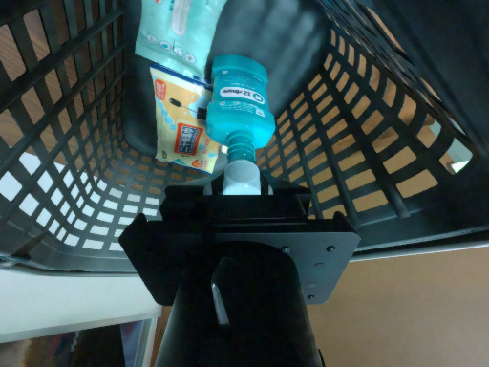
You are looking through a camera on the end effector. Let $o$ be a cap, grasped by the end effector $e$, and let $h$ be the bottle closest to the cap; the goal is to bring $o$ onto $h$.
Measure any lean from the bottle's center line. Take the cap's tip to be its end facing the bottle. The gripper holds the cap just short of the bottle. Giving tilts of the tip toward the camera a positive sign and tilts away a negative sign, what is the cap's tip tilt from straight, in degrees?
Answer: -12°

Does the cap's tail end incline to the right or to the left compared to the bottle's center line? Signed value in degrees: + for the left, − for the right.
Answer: 1

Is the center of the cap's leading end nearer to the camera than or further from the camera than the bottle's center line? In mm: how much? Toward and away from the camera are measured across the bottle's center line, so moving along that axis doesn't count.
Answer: Further, 2.5 mm

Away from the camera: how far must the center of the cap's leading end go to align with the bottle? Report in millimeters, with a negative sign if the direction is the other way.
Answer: -2.5

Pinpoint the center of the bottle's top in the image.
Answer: [241, 163]

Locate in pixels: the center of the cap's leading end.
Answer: [241, 171]

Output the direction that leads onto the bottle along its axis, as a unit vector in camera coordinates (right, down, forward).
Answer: [-0.03, -0.87, 0.49]

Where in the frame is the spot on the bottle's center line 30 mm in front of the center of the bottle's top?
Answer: [241, 190]

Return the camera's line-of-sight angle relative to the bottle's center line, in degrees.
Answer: 54°

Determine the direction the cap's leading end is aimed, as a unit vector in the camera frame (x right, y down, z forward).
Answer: [-0.01, -0.75, 0.66]

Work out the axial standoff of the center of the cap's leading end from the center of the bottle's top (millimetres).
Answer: 7.6 mm

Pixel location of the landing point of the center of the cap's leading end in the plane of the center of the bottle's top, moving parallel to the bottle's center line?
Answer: [241, 164]

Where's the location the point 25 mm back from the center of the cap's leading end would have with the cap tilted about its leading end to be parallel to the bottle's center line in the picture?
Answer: [242, 194]
